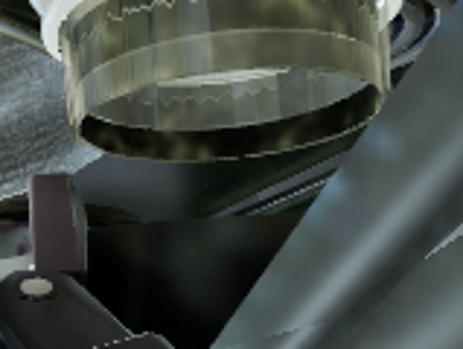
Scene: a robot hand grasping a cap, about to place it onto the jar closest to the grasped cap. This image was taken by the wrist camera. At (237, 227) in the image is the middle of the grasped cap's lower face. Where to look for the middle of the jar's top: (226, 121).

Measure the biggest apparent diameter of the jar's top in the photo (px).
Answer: 322
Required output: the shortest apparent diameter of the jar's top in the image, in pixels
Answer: 91
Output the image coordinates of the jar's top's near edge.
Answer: (221, 67)
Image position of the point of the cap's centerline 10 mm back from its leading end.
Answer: (241, 289)
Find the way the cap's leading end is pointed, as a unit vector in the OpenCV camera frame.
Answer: [-0.04, -1.00, 0.08]
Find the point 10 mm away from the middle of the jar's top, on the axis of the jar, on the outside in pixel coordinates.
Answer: (232, 183)
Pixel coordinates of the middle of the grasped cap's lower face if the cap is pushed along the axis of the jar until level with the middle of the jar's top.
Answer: (229, 135)
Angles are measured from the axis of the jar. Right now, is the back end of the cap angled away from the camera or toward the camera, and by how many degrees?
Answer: Away from the camera, 7 degrees
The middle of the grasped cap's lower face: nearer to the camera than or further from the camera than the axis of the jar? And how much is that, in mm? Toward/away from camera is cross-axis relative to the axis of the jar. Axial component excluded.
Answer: 8.2 mm further
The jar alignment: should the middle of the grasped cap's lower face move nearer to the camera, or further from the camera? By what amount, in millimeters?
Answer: 8.2 mm nearer
